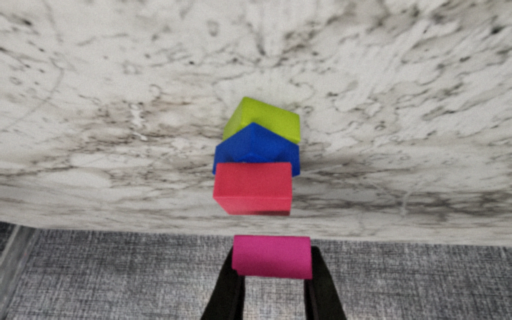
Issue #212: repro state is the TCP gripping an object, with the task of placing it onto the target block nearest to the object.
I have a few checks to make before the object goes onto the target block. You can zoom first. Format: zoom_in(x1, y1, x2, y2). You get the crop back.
zoom_in(160, 110, 370, 320)
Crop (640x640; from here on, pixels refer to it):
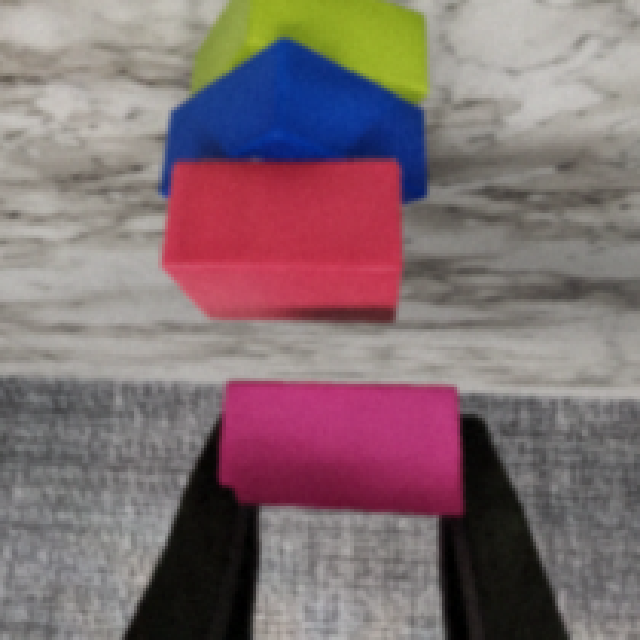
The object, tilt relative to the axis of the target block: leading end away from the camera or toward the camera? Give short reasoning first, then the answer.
If it were straight, the object would be seen about 83° from end-on
It's seen about 87° from end-on
Its back end leans 87 - 83 = 4° away from the camera, so its leading end points toward the camera
Answer: Toward
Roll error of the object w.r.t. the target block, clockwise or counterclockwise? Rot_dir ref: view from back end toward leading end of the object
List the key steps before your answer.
Across its leading end, its midline runs from (253, 387) to (457, 392)
Matched to the target block, that would run from (251, 386) to (456, 393)
So it's rolled about 6° counterclockwise
Answer: Counterclockwise
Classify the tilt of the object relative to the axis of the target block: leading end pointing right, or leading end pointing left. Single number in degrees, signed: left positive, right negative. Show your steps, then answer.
Leading end at (352, 390)
10 mm back along its center line: (351, 465)
If it were straight, that would be at (351, 465)
The difference has a component of 0.3 px right
At about 7.19 px/mm, that's 0.3 / 7.19 = 0.0 mm
Its back end leans asin(0.0 / 10) = 0° that way
Answer: 0
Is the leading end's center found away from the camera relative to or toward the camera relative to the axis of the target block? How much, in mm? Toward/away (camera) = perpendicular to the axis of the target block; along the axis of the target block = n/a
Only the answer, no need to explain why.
8.8 mm away
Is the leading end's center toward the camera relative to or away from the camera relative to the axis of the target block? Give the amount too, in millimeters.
8.8 mm away
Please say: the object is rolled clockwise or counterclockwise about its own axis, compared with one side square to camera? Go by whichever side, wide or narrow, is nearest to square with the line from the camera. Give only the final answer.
Counterclockwise
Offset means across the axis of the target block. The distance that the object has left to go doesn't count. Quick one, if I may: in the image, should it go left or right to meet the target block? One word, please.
left
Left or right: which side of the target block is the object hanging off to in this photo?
right
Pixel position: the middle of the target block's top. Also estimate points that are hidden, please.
(290, 300)
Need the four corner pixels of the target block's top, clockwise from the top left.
(156, 268), (404, 271), (397, 325), (206, 320)
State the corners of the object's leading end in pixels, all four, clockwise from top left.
(223, 379), (458, 385), (456, 398), (276, 393)
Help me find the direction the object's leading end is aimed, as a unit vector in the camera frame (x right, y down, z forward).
[0.04, -0.93, 0.37]
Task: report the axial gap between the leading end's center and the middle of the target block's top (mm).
10.7
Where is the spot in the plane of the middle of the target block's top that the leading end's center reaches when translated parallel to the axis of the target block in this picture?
(352, 316)
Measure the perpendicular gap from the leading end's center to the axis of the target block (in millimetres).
12.7
